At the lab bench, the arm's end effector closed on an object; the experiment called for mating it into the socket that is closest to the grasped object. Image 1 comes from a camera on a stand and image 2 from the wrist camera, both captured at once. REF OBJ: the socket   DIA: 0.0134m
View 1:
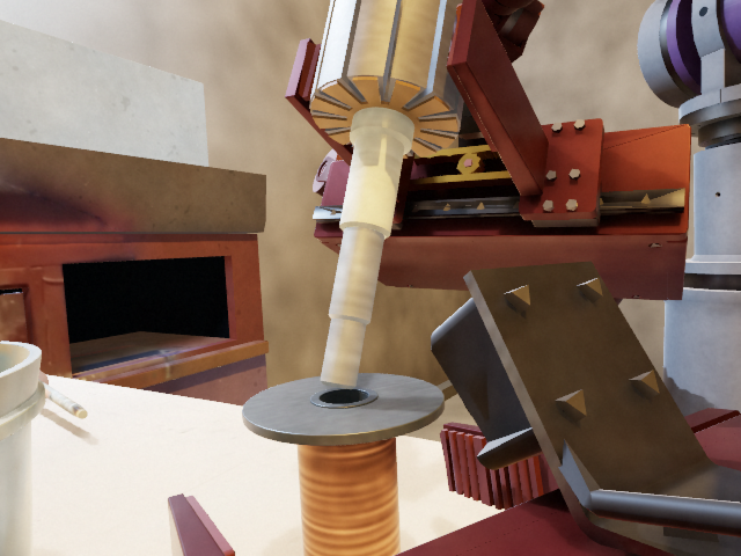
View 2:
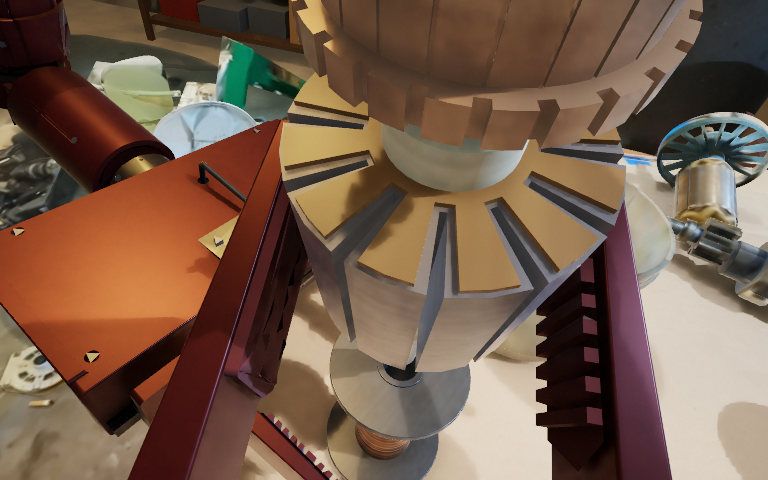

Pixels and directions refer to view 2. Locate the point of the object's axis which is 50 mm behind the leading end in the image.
(412, 310)

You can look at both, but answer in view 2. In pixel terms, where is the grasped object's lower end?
(402, 352)

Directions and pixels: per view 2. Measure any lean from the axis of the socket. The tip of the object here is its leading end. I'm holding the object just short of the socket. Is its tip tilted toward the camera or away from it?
Away from the camera.

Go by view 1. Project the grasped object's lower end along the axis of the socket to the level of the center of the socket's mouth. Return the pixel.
(338, 399)

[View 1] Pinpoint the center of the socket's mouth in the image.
(344, 396)

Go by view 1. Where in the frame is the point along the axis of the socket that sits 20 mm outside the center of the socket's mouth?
(340, 324)

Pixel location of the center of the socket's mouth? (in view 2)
(401, 364)

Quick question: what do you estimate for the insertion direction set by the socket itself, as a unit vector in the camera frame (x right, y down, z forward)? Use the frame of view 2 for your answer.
[-0.11, 0.73, 0.68]

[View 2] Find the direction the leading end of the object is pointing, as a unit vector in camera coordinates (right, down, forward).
[-0.01, 0.48, 0.88]

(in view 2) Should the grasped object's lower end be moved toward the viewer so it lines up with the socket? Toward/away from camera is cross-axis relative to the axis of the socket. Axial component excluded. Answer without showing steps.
yes

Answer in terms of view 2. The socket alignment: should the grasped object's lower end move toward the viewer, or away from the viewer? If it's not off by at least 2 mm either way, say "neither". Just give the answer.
toward

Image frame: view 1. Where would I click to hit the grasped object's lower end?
(337, 387)

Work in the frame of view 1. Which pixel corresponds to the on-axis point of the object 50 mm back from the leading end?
(367, 214)

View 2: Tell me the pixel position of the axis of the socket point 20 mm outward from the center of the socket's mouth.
(408, 334)

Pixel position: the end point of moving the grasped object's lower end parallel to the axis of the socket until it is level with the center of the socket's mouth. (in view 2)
(401, 357)

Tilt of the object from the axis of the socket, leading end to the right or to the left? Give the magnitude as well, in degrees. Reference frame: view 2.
right, 0.5 deg
